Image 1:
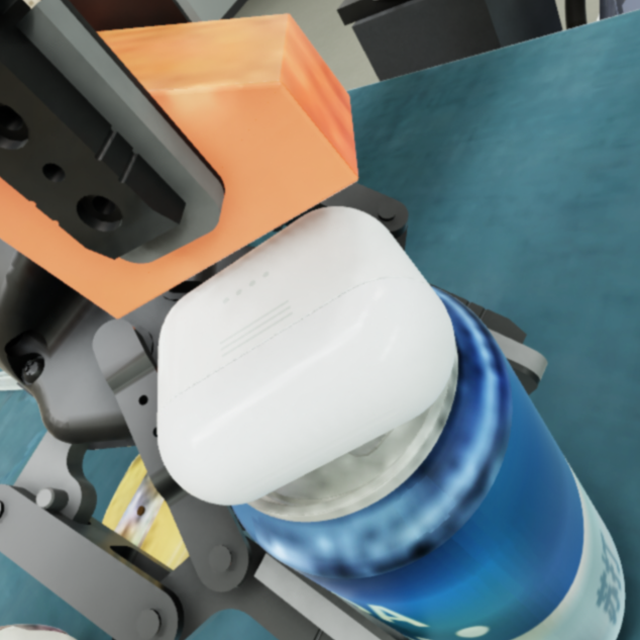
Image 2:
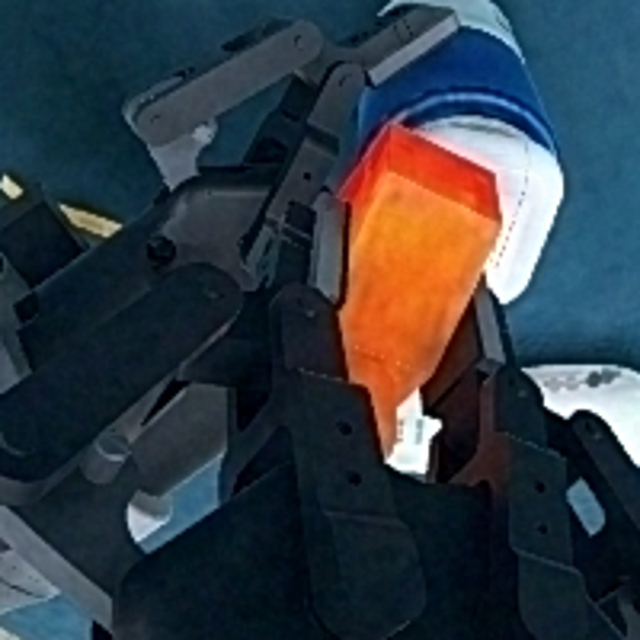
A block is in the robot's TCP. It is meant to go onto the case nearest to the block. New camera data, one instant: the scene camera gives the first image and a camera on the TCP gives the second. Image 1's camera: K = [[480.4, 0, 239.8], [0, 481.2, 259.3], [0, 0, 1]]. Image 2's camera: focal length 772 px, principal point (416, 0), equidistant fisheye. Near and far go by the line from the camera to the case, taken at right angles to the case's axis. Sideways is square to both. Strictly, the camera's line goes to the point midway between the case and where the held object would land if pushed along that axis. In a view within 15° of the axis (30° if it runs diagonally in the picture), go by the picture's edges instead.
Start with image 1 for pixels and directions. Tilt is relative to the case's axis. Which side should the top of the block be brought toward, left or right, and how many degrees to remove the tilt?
Right, 4.8°

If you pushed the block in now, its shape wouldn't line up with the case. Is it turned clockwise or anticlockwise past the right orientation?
It's turned clockwise past it.

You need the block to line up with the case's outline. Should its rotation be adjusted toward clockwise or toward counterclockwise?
It should be adjusted toward counterclockwise.

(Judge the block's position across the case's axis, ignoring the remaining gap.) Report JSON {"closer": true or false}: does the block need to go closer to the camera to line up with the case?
{"closer": true}

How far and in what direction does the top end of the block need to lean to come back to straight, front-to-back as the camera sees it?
3.4° toward the camera

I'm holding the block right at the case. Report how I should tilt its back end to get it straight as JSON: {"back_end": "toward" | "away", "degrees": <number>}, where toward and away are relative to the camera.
{"back_end": "toward", "degrees": 3.4}
